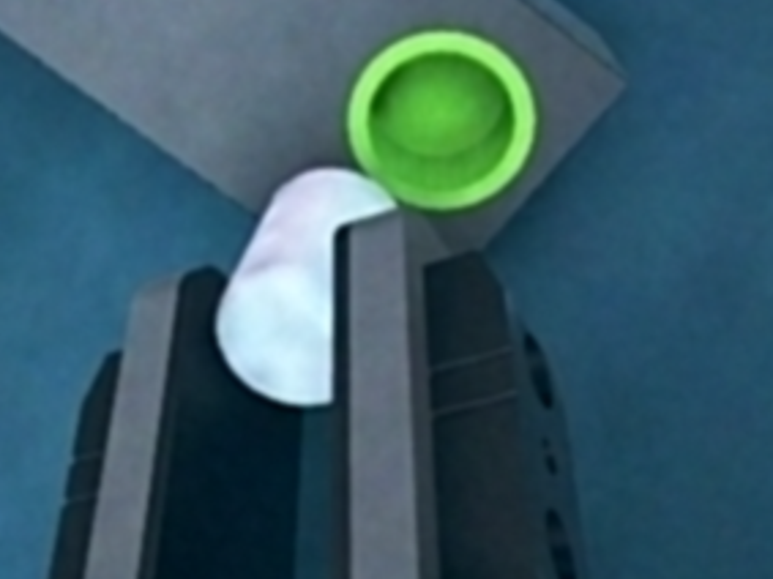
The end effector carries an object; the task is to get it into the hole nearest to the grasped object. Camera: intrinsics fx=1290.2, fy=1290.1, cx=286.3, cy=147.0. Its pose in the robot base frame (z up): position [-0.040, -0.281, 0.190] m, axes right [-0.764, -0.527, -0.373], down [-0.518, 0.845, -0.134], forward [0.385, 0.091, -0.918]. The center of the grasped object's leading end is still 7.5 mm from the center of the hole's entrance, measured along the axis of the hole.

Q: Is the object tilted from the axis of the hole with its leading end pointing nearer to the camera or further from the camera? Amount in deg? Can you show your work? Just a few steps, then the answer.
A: Leading end at (338, 227)
20 mm back along its center line: (295, 336)
If it were straight, that would be at (328, 309)
The difference has a component of 30.6 px further from the camera
At about 10.18 px/mm, that's 30.6 / 10.18 = 3.0 mm
Its rear end leans asin(3.0 / 20) = 9° that way, so its leading end points nearer to the camera
=> 9° nearer

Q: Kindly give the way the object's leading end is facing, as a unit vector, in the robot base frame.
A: [0.39, -0.41, -0.83]

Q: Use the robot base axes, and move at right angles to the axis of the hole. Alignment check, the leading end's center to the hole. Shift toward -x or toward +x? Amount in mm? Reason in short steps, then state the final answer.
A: Move to the right ≈ 10.5 mm, along [-0.80, -0.52, -0.30]
Move further from the camera ≈ -9.3 mm, along [-0.38, 0.83, -0.41]
x: 10.5 × -0.8 + -9.3 × -0.38 = -4.9 mm
=> 4.9 mm -x

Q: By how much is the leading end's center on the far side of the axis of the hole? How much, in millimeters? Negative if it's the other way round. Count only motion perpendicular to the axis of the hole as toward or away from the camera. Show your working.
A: Leading end at (338, 227), hole at (440, 122)
Gap along the axis ≈ 7.5 mm
Pushed straight in, it lands at (341, 202)
Its miss has a component of 82.0 px further from the camera
Scale that way ≈ 8.81 px/mm
Offset = 82.0 / 8.81 = 9.3 mm
=> +9.3

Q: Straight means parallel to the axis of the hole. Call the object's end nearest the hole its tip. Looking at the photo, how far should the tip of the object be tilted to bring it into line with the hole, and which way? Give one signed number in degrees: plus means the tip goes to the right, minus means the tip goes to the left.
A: -9°

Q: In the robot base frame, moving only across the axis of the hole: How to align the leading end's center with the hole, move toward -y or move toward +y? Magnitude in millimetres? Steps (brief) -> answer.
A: Move to the right ≈ 10.5 mm, along [-0.80, -0.52, -0.30]
Move further from the camera ≈ -9.3 mm, along [-0.38, 0.83, -0.41]
y: 10.5 × -0.52 + -9.3 × 0.83 = -13.2 mm
=> 13.2 mm -y
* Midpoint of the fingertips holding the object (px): (316, 359)
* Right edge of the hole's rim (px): (515, 123)
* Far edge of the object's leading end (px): (340, 288)
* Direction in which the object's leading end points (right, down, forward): [0.23, -0.44, 0.87]
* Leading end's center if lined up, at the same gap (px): (443, 143)
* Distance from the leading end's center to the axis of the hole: 14.1 mm
